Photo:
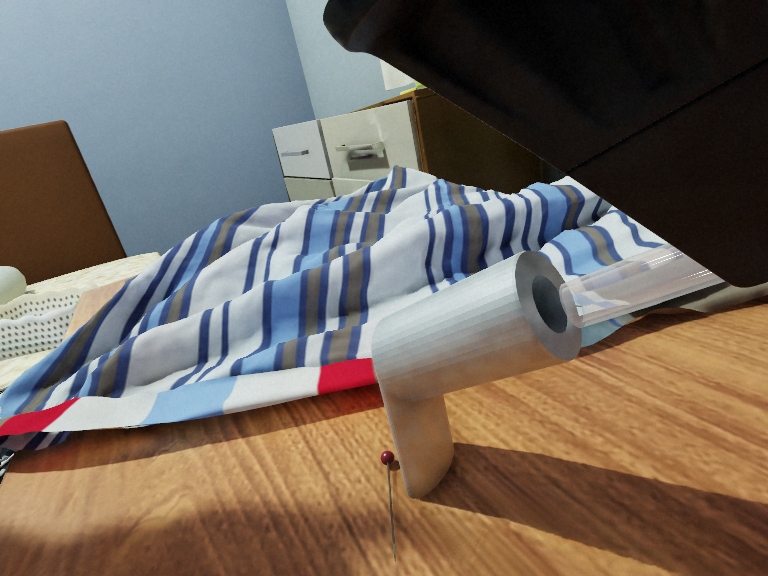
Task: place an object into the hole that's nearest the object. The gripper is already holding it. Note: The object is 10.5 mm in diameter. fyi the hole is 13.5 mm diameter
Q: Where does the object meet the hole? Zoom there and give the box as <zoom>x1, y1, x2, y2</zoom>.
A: <zoom>500, 180, 720, 400</zoom>
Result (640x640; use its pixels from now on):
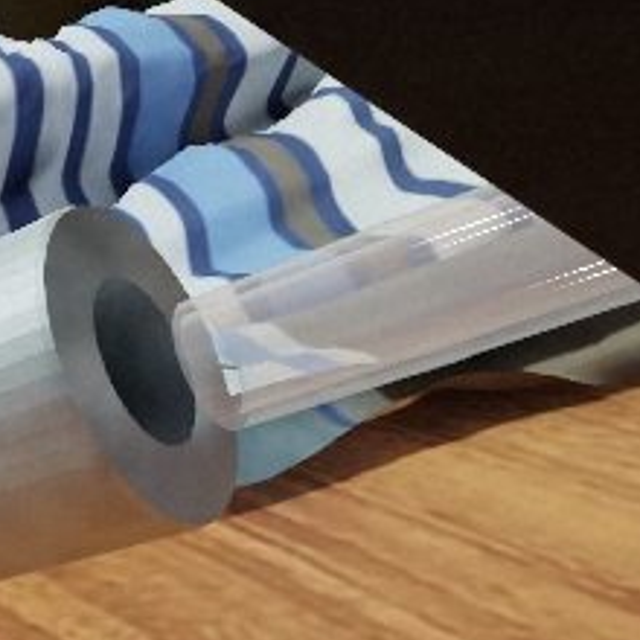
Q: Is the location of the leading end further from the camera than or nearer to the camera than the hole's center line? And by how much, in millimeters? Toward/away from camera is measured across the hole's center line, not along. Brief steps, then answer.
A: Leading end at (211,365), hole at (146,359)
Gap along the axis ≈ 2.3 mm
Pushed straight in, it lands at (183,374)
Its miss has a component of 28.6 px further from the camera
Scale that way ≈ 5.62 px/mm
Offset = 28.6 / 5.62 = 5.1 mm
Answer: further, 5.1 mm
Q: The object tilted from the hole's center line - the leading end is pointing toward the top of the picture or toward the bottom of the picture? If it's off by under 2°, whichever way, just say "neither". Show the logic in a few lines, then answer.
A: Leading end at (211,365)
20 mm back along its center line: (490,265)
If it were straight, that would be at (490,267)
The difference has a component of 2.2 px toward the top of the picture
At about 15.29 px/mm, that's 2.2 / 15.29 = 0.1 mm
Its tail end leans asin(0.1 / 20) = 0° that way
Answer: neither
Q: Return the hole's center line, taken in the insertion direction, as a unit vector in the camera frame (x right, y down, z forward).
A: [-0.65, 0.35, 0.68]
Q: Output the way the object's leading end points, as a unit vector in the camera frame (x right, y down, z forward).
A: [-0.65, 0.36, 0.67]
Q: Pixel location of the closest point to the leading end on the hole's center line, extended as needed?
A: (174,349)
